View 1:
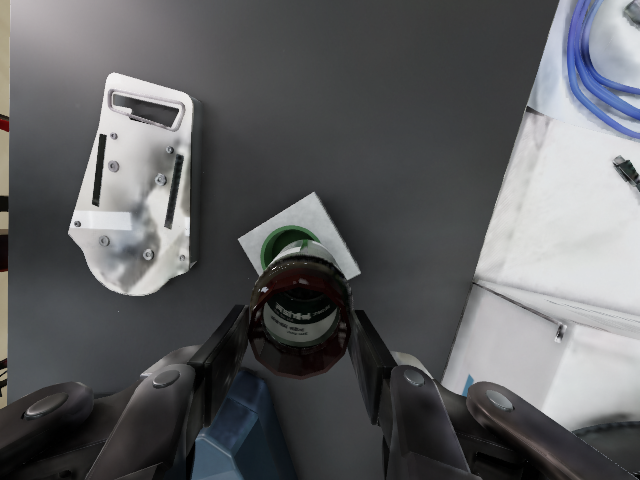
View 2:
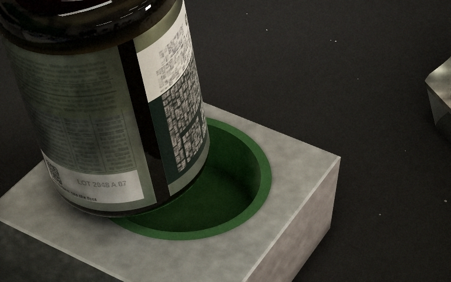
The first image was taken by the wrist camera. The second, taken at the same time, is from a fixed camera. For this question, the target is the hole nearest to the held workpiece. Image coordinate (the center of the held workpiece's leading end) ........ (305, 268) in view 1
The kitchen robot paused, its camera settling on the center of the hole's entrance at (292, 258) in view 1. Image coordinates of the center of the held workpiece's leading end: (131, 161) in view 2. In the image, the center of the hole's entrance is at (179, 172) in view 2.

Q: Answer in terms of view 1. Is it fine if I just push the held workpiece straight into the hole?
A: Not yet. Swing the held workpiece's back end 10° to the left, pivoting on its leading end. Move the held workpiece 16 mm to the left and 9 mm toward the top of the picture. Then guide it straight in.
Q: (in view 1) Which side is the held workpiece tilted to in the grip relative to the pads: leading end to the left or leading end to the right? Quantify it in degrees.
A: 1° right
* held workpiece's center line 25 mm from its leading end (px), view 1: (305, 275)
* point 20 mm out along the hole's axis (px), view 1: (286, 262)
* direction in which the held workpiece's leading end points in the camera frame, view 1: [-0.05, -0.12, 0.99]
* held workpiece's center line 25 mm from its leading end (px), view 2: (119, 115)
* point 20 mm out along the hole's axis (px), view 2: (179, 134)
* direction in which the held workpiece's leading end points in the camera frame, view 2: [0.12, 0.71, 0.69]
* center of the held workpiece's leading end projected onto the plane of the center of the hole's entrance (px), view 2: (131, 171)
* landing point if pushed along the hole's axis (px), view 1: (306, 267)
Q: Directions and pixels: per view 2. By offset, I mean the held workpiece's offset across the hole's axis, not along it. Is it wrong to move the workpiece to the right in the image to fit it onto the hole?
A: No
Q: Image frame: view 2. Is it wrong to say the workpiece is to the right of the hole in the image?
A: Yes
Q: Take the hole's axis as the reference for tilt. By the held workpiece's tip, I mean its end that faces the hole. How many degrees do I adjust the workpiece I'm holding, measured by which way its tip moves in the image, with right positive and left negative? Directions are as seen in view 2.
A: -9°
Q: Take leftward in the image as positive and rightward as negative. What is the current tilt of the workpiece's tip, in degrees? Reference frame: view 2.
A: -9°
